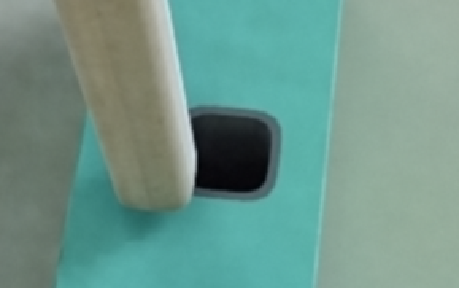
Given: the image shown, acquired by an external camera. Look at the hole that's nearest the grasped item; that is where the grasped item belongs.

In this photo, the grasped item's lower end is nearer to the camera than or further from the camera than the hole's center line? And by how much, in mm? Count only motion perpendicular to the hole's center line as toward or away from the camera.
3.9 mm nearer
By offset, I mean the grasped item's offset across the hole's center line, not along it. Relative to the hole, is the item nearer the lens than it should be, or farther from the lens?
Nearer
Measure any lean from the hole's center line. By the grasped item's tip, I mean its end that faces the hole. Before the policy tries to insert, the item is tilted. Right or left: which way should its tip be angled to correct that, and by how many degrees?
Left, 3 degrees
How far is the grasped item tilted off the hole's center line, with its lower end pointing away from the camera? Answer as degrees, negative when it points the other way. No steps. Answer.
9
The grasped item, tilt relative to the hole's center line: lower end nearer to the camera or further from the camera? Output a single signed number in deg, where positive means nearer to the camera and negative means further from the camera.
-9
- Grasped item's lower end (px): (156, 176)
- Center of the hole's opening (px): (225, 152)
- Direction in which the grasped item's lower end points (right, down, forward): [0.05, 0.32, 0.95]
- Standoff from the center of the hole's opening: 2.0 mm
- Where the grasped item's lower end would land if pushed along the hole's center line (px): (157, 185)
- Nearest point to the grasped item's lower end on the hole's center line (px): (225, 143)
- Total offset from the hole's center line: 8.8 mm
